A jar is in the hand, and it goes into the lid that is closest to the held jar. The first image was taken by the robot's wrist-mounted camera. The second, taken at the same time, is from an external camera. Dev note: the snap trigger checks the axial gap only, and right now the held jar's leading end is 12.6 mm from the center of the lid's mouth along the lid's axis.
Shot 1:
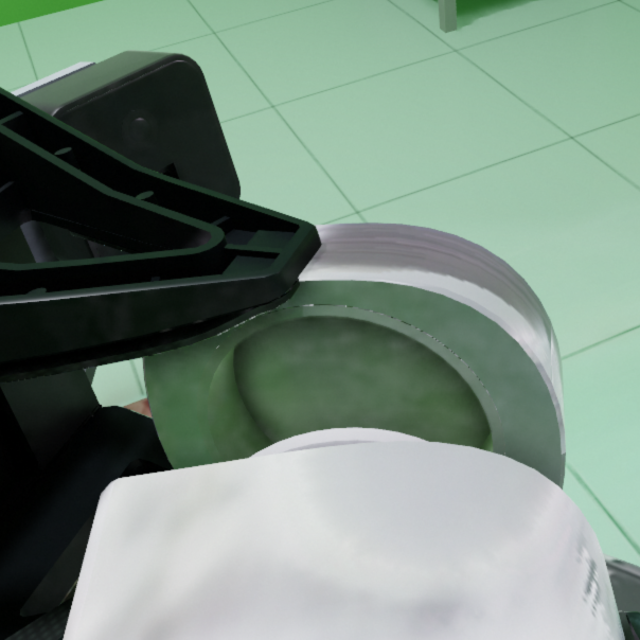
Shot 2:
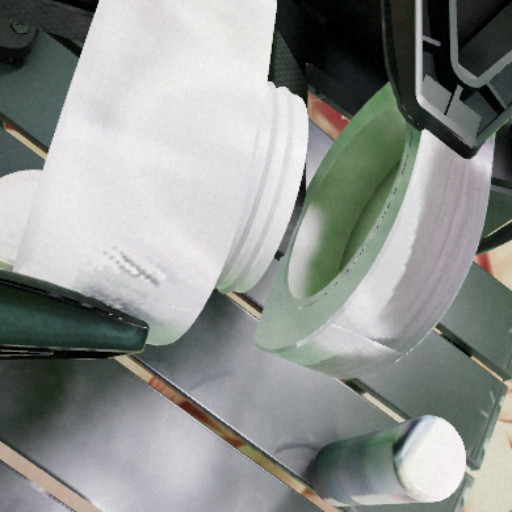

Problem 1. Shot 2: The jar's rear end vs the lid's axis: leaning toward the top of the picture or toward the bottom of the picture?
Down
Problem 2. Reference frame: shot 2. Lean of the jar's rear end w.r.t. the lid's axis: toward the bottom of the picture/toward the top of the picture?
Down
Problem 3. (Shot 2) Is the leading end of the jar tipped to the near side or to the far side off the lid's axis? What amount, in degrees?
Far side, 5°
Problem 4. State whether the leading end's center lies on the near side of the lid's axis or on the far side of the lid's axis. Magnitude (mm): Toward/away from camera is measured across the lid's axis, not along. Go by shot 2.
Far side, 2.1 mm
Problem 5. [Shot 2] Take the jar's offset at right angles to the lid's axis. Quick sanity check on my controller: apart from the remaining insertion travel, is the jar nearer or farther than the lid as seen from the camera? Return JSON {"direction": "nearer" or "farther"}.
{"direction": "farther"}
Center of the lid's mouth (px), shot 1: (345, 438)
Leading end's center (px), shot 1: (353, 539)
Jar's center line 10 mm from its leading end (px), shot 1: (354, 612)
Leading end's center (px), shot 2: (264, 192)
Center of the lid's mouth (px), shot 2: (342, 200)
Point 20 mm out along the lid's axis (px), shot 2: (242, 146)
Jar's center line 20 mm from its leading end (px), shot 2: (147, 158)
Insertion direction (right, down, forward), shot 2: [0.81, 0.46, 0.37]
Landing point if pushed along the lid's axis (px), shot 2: (325, 224)
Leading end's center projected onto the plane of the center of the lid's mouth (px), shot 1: (373, 466)
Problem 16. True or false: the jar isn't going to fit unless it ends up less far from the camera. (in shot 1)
True
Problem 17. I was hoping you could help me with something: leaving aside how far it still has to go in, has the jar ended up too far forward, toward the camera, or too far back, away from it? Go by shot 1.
back
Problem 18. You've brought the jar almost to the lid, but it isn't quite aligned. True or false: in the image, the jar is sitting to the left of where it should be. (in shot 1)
False
